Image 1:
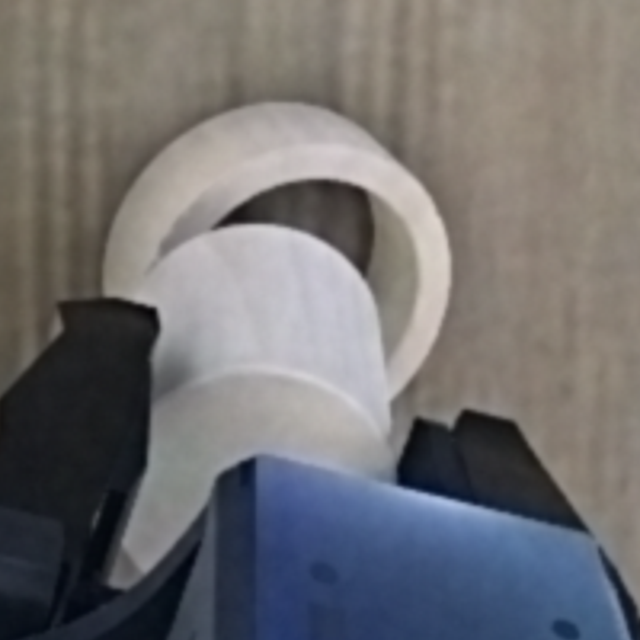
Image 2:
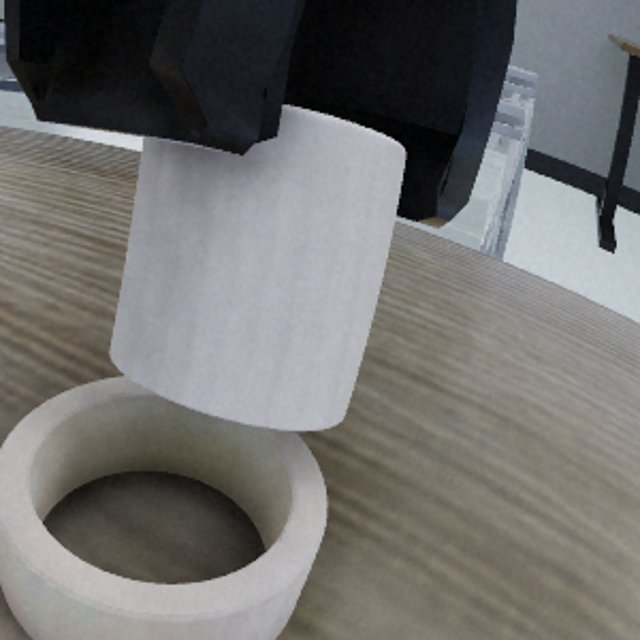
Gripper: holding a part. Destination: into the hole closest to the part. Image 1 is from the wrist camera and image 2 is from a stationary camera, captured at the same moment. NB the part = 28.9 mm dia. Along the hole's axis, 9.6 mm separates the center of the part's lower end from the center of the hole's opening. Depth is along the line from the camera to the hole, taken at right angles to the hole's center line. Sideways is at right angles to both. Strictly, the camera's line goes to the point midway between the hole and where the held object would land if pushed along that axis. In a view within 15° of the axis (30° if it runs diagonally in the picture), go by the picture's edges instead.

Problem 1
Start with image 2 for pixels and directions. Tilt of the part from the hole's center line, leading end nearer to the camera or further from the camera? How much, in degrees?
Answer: Nearer, 18°

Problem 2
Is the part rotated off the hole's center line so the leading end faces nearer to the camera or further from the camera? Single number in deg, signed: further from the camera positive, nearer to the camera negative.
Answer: -18

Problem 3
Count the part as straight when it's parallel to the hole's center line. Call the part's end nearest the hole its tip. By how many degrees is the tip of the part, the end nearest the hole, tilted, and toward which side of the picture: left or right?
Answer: 6° to the left

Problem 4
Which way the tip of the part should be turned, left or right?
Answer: It should be turned to the right.

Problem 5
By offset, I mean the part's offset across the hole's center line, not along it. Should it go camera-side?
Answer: Yes.

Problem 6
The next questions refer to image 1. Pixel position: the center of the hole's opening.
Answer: [299, 303]

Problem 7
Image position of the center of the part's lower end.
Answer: [253, 336]

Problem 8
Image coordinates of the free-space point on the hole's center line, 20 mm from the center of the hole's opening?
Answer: [362, 382]

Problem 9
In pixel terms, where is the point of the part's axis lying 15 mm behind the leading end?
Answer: [253, 410]

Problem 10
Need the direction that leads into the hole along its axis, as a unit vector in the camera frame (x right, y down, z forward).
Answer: [-0.41, -0.24, 0.88]

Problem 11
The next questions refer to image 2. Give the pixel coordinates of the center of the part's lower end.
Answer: [228, 378]

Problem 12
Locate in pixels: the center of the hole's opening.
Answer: [162, 473]

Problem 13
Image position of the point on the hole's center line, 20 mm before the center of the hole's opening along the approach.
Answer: [177, 326]

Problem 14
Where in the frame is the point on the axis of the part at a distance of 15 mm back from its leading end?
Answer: [256, 251]

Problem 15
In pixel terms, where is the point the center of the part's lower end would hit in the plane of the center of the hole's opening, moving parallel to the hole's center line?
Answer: [218, 441]

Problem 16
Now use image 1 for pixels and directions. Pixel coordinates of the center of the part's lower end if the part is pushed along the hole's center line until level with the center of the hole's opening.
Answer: [226, 299]
